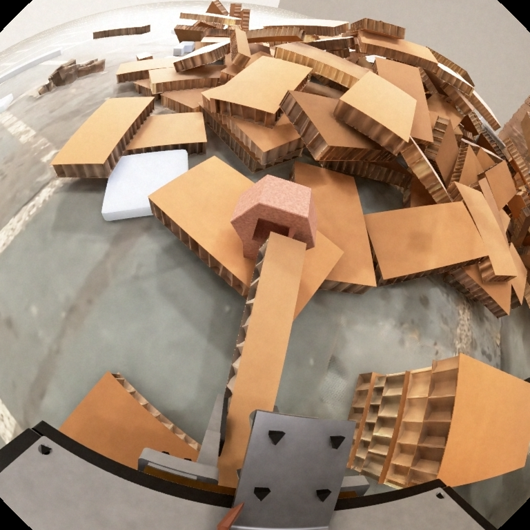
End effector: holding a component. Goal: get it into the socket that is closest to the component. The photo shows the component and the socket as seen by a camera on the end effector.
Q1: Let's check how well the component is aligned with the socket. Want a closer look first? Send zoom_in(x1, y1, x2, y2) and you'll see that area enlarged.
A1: zoom_in(190, 170, 400, 380)
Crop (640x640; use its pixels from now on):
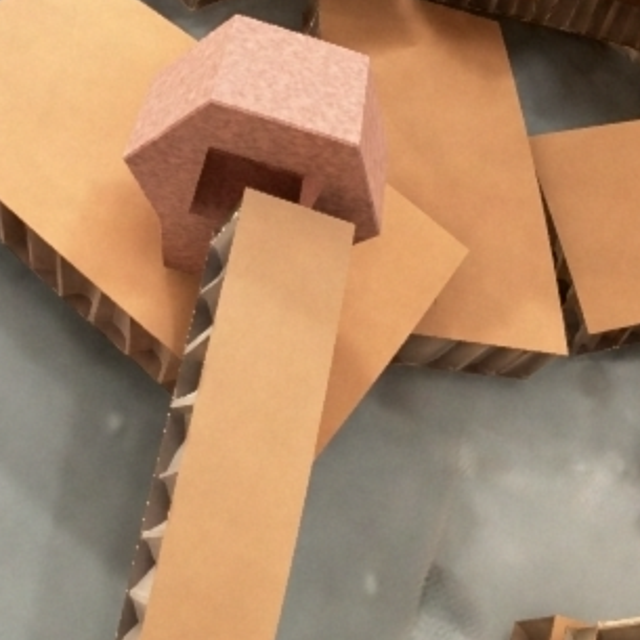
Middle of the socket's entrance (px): (253, 197)
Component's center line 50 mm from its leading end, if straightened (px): (240, 430)
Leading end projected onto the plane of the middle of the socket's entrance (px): (284, 212)
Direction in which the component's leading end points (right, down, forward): [0.21, -0.92, 0.32]
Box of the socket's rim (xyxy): [188, 146, 325, 243]
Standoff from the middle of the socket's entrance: 0.0041 m
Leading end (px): (281, 226)
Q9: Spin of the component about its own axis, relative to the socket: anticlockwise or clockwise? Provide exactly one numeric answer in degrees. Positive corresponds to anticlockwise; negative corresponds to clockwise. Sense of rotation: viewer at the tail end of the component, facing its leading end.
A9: -6
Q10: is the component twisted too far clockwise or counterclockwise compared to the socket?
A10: clockwise
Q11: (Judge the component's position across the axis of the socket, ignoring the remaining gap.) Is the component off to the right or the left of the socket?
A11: It's off to the right.
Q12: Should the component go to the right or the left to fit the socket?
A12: It should go to the left.
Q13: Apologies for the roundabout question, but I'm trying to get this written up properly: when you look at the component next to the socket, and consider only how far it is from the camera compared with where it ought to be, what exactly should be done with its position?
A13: Move it closer to the camera
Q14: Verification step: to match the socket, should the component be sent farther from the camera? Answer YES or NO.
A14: NO
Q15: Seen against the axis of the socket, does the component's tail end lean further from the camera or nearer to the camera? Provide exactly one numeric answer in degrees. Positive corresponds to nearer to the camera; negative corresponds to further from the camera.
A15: -10
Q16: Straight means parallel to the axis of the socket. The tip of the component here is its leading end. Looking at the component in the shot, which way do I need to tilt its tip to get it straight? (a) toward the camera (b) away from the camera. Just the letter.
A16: b
